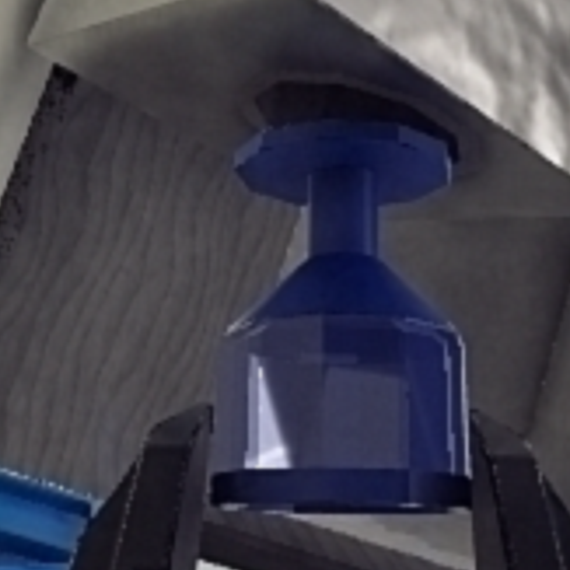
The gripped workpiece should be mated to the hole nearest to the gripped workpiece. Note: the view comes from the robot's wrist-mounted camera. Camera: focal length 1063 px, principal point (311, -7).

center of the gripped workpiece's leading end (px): (343, 157)
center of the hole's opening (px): (356, 129)
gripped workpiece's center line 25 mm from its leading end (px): (343, 282)
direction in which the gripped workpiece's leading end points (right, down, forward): [0.02, -0.88, 0.47]
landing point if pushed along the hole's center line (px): (353, 122)

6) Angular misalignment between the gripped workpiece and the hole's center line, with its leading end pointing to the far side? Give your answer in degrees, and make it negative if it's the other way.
1.5

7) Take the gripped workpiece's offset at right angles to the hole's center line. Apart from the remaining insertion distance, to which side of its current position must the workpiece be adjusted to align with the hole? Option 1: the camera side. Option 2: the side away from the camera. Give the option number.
2
